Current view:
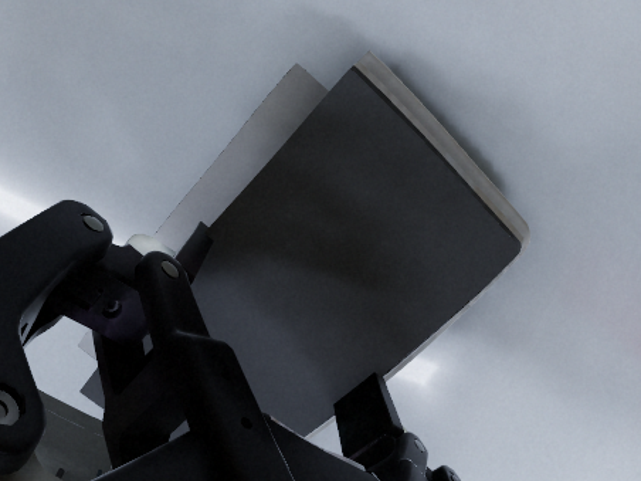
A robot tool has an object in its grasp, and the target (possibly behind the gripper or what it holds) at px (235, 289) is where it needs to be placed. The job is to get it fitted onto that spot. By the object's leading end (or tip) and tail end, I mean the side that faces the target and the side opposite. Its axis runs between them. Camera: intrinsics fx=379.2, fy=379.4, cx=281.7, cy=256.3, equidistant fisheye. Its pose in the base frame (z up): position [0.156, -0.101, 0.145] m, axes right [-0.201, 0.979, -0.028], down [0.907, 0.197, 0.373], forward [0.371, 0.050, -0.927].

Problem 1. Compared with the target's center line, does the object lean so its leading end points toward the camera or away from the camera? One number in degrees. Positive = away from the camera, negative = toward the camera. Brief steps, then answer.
If it were straight, the object would be seen about 31° from end-on
It's seen about 30° from end-on
Its tail end leans 31 - 30 = 1° toward the camera, so its leading end points away from the camera
Answer: +1
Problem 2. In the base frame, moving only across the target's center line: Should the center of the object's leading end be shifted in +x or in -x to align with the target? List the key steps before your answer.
Move right ≈ -27.9 mm, along [-0.07, 1.00, 0.00]
Move away from the camera ≈ 1.0 mm, along [1.00, 0.07, 0.00]
x: -27.9 × -0.07 + 1.0 × 1.0 = 3.0 mm
Answer: +x
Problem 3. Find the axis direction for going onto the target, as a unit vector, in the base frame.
[0.00, 0.00, -1.00]
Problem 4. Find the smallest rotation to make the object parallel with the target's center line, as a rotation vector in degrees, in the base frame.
[1, 1, 0]
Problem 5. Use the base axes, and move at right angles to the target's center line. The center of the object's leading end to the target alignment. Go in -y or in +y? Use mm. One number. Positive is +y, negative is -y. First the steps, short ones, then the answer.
Move right ≈ -27.9 mm, along [-0.07, 1.00, 0.00]
Move away from the camera ≈ 1.0 mm, along [1.00, 0.07, 0.00]
y: -27.9 × 1.0 + 1.0 × 0.07 = -27.8 mm
Answer: -27.8
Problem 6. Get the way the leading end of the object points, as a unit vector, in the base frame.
[0.02, -0.02, -1.00]
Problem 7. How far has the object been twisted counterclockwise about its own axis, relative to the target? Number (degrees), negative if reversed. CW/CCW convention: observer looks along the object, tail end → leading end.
0
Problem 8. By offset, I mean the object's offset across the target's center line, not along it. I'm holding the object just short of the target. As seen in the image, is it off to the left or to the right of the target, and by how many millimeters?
To the right, 27.9 mm
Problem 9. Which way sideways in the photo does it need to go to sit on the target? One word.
left
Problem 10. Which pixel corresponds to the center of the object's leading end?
(301, 314)
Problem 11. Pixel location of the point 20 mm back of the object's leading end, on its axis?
(303, 342)
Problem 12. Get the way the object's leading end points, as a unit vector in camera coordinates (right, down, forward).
[0.00, -0.36, 0.93]
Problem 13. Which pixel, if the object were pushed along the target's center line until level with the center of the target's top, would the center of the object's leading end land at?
(300, 296)
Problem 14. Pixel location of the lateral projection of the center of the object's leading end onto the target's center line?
(230, 306)
